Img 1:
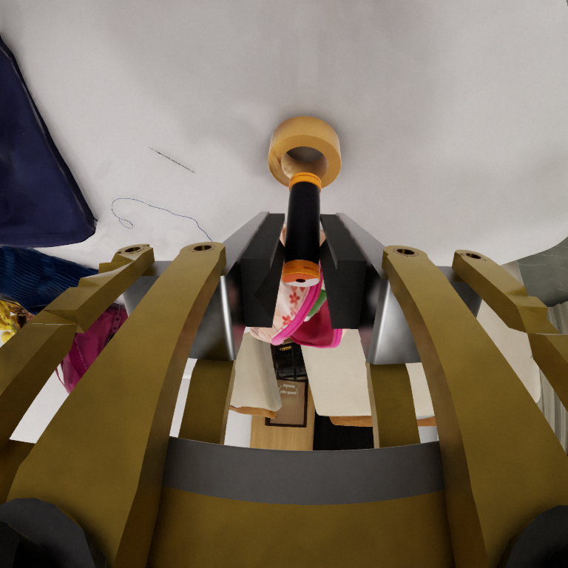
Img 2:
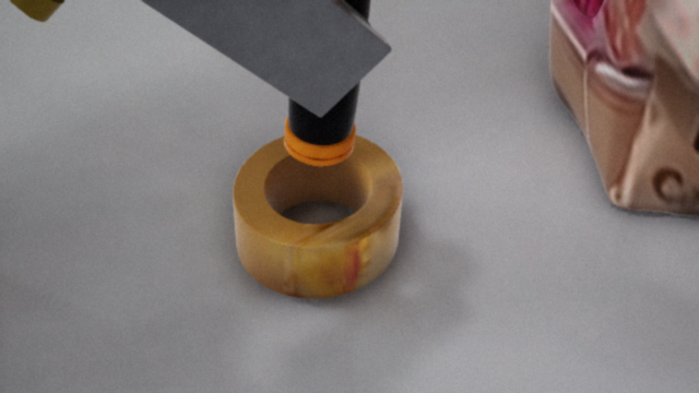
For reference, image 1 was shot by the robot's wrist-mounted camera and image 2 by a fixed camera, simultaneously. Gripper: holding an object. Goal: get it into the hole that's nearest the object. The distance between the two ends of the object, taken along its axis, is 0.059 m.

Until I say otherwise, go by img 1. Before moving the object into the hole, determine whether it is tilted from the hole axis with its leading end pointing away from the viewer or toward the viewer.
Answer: toward

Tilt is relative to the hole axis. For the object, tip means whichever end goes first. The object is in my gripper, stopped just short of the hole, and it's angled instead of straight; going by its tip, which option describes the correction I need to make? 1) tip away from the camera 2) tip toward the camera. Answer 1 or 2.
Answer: 1

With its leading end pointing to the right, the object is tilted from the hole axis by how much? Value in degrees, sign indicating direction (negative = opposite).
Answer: 0
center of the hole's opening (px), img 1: x=304, y=165
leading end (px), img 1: x=305, y=182
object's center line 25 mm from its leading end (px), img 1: x=303, y=219
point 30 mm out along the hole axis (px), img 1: x=303, y=202
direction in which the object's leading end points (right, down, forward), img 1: [0.07, -0.94, 0.34]
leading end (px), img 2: x=318, y=143
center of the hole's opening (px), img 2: x=318, y=185
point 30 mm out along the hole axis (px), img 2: x=317, y=96
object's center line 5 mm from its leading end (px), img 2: x=320, y=128
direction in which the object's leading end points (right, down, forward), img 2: [-0.10, 0.71, 0.70]
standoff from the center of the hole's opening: 14 mm
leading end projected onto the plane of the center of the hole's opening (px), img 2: x=319, y=183
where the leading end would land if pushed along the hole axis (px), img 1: x=305, y=166

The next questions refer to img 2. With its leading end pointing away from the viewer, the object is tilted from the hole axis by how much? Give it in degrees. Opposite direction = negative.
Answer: -1

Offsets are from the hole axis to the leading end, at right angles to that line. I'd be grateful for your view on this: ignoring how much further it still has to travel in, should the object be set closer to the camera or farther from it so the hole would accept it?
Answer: closer

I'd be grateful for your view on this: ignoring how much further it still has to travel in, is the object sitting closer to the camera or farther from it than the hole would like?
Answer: farther
